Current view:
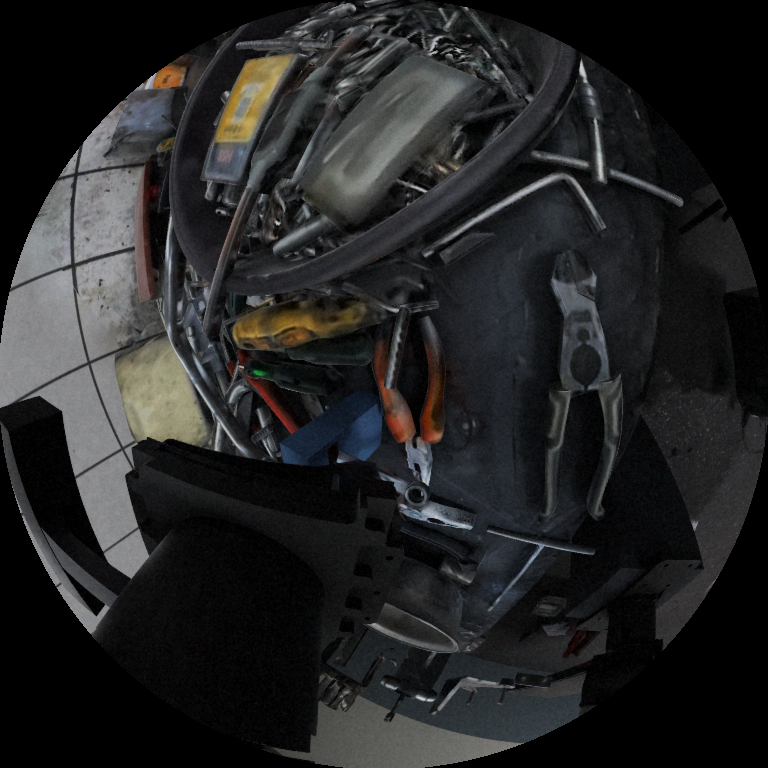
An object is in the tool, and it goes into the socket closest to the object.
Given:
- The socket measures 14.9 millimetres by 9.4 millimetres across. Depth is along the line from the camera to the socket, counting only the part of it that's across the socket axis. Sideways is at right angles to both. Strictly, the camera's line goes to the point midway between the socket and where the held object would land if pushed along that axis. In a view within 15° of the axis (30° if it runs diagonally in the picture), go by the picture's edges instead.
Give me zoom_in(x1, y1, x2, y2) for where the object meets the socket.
zoom_in(290, 410, 390, 510)
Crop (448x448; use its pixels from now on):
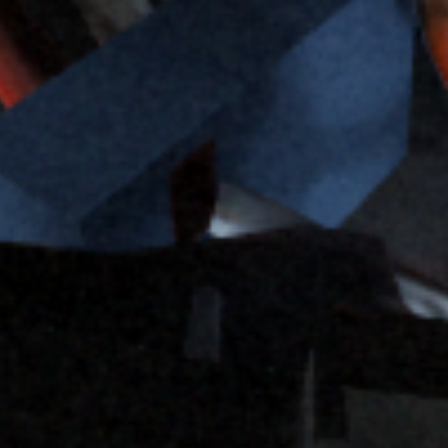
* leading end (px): (221, 205)
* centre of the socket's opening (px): (194, 197)
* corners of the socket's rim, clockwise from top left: (171, 176), (211, 143), (215, 216), (178, 250)
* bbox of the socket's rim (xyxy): [171, 143, 215, 250]
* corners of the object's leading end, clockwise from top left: (221, 183), (233, 176), (220, 226), (208, 233)
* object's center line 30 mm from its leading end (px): (393, 293)
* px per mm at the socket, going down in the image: 6.6
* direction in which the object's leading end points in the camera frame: [-0.88, -0.33, 0.35]
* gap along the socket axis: 2.1 mm
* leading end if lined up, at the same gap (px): (205, 203)
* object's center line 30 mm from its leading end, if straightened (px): (390, 286)
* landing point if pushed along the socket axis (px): (209, 199)
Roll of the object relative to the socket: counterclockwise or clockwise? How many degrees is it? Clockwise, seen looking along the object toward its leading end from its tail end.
Can't tell exactly from this view: somewhere between 26° clockwise and 10° counterclockwise. I'd look again from closer, or from another side.
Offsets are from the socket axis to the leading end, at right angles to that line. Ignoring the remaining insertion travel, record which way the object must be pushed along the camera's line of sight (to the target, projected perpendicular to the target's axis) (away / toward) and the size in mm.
Toward, 4.6 mm
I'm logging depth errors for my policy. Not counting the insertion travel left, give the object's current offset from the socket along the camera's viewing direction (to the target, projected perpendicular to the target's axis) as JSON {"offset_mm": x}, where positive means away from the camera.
{"offset_mm": 4.6}
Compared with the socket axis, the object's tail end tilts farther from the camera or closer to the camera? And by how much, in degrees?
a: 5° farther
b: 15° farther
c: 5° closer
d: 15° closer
a
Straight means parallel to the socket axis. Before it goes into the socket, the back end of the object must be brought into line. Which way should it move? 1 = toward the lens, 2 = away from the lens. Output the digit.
1
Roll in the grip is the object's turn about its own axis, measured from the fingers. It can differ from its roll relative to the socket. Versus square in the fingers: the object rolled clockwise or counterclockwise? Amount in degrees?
Hard to tell from this view: probably between 8° clockwise and 27° counterclockwise. I'd look again from closer, or from another side.
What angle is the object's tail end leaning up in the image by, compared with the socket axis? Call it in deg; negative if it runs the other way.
-1
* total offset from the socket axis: 4.7 mm
